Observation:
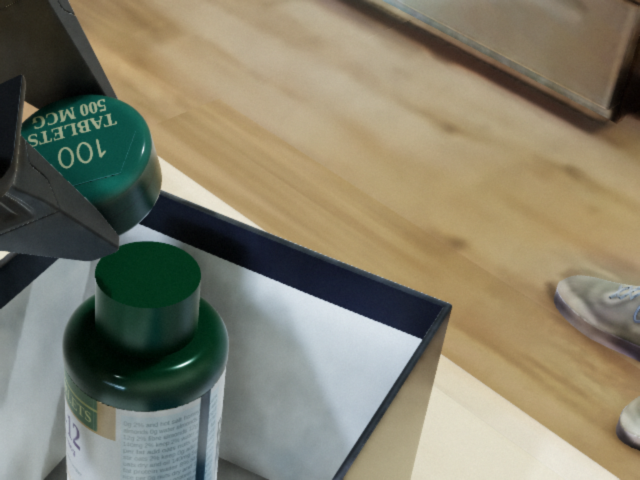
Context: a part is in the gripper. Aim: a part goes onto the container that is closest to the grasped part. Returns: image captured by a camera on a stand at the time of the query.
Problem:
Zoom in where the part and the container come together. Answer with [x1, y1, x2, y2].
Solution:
[0, 30, 320, 350]
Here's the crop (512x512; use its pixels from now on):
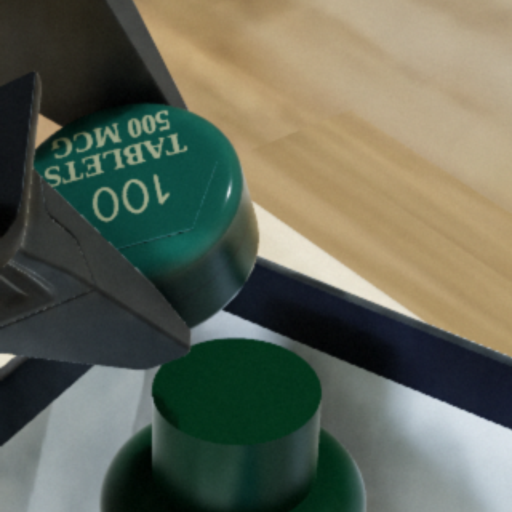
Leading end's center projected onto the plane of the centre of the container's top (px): (148, 388)
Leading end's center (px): (147, 252)
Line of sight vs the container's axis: 50 degrees
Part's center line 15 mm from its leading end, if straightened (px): (147, 180)
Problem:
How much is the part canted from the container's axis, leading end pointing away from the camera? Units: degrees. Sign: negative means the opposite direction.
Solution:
+16
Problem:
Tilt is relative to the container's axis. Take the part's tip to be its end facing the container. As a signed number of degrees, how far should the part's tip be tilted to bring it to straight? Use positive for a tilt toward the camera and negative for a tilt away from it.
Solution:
+16°
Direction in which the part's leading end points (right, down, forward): [0.09, 0.57, 0.82]
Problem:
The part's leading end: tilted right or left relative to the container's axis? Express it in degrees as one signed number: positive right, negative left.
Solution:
+13
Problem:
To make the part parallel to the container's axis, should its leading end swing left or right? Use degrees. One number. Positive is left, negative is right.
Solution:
+13
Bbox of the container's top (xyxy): [151, 337, 321, 445]
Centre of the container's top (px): (237, 389)
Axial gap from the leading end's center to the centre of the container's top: 30 mm
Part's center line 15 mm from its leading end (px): (125, 198)
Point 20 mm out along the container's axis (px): (239, 302)
